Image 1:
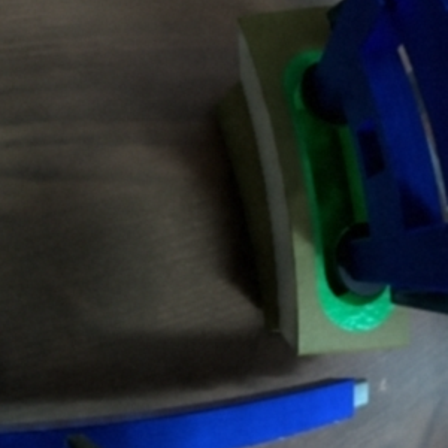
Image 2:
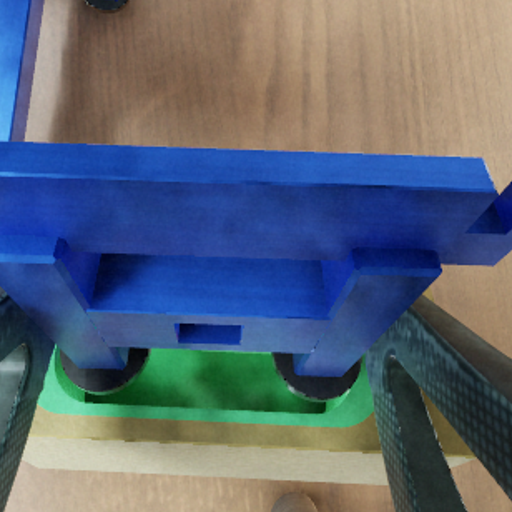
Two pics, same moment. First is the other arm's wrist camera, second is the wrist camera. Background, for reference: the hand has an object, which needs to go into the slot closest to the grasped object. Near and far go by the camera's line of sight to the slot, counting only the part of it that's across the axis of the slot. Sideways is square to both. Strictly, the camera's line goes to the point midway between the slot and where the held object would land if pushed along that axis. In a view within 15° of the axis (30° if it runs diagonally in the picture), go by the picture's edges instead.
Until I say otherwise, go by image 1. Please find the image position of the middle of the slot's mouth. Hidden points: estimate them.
x=347, y=183

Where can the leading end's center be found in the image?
x=349, y=175

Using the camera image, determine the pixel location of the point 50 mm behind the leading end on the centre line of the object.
x=415, y=128

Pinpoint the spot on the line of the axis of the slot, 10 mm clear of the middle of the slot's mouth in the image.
x=355, y=177

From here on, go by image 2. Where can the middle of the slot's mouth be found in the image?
x=204, y=353

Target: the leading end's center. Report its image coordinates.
x=211, y=349

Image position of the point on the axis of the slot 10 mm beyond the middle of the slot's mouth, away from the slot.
x=203, y=340

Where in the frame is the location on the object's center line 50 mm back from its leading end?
x=210, y=268

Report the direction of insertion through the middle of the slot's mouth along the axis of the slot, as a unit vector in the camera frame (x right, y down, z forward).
[-0.02, 0.67, 0.75]

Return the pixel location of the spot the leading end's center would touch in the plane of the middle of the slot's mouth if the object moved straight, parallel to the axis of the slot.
x=211, y=354

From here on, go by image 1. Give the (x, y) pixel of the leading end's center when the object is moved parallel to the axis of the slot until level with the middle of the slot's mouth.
x=346, y=177

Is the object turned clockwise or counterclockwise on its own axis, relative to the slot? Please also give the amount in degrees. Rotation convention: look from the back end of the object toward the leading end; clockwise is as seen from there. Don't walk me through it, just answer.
Counterclockwise, 1°

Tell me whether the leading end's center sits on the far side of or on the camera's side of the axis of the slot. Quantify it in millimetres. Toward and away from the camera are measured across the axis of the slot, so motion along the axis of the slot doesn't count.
Far side, 1.0 mm

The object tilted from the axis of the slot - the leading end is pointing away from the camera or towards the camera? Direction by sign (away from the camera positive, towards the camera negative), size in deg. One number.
-3

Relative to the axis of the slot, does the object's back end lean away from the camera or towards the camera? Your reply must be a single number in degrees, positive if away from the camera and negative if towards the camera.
3

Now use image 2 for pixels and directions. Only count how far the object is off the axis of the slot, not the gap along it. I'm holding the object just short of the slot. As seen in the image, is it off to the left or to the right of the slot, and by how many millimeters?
To the right, 1.8 mm
